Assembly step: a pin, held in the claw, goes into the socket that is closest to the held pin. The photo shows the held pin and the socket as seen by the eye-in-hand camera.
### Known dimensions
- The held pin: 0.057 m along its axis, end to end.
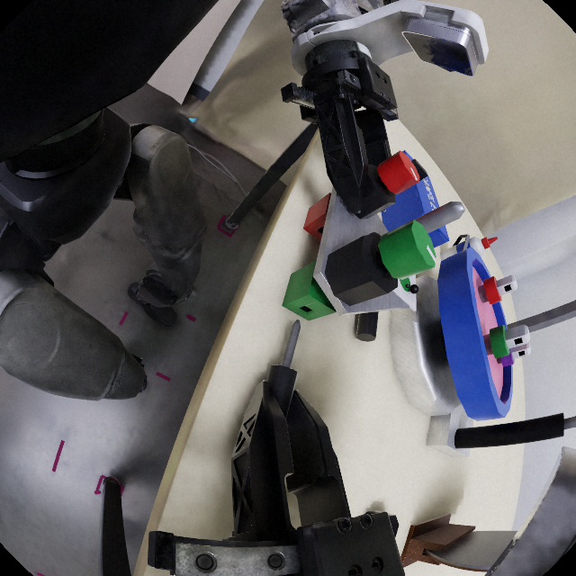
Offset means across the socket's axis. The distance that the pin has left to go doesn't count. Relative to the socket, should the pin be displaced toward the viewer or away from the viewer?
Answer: Away from the viewer
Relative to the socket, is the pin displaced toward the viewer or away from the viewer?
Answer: Toward the viewer
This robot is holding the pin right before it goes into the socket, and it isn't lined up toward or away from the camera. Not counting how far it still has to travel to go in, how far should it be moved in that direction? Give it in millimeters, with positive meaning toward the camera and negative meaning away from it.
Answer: -3.9 mm
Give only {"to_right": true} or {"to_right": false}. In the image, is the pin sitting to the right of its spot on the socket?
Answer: {"to_right": false}
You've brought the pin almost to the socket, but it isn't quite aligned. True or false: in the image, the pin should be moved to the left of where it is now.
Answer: False
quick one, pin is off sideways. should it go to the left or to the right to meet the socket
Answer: to the right
